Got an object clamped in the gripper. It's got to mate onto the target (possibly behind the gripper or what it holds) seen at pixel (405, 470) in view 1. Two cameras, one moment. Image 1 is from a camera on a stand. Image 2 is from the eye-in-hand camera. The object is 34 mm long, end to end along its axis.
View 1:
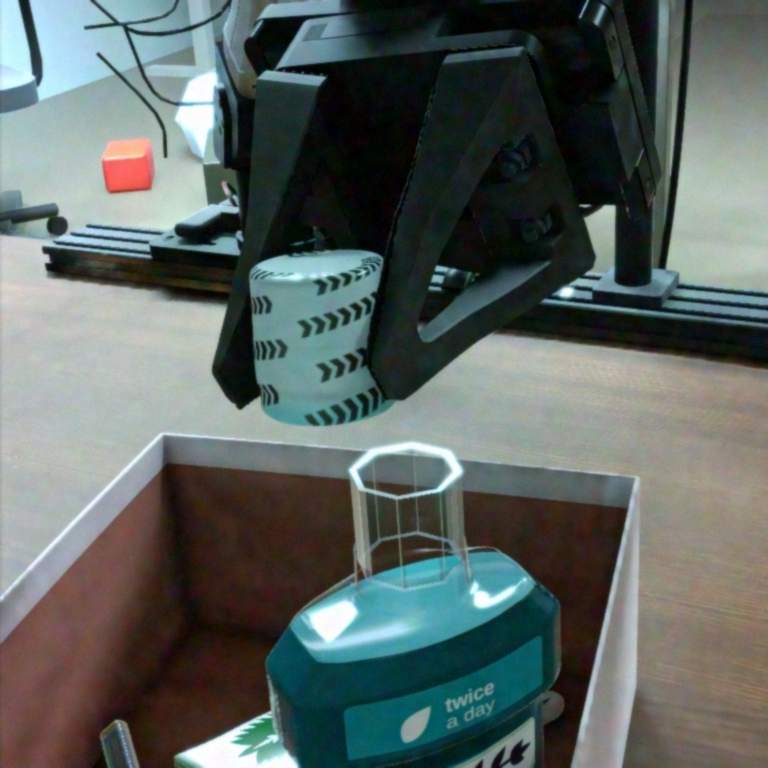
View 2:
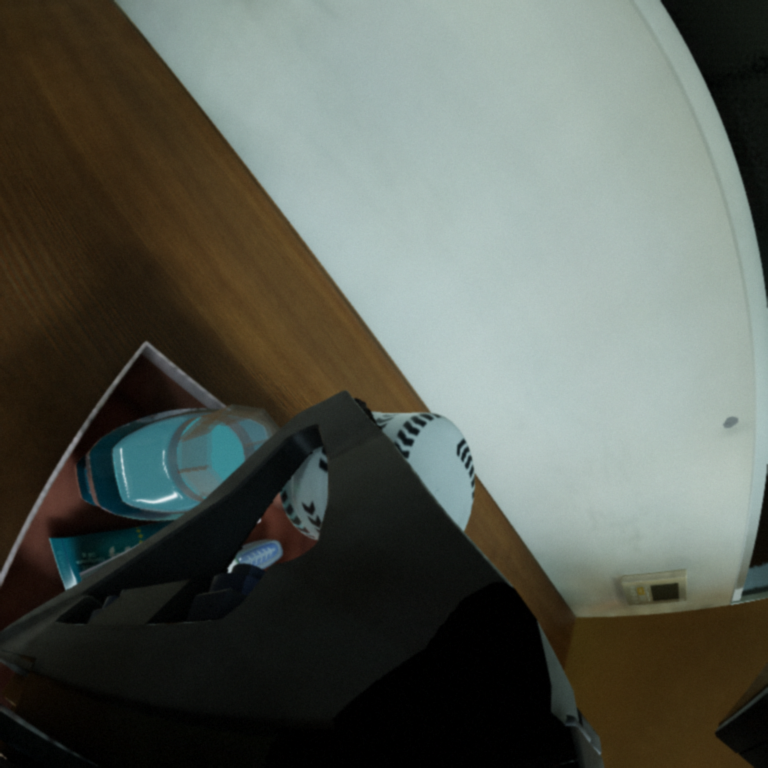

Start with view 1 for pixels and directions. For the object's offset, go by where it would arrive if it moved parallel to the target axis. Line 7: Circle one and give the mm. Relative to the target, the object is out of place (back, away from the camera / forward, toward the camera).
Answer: Back, away from the camera, 4.8 mm

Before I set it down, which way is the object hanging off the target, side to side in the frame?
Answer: Left

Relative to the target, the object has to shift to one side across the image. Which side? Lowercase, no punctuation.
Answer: right

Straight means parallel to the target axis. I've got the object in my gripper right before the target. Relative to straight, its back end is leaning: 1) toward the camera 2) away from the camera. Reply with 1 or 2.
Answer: 2
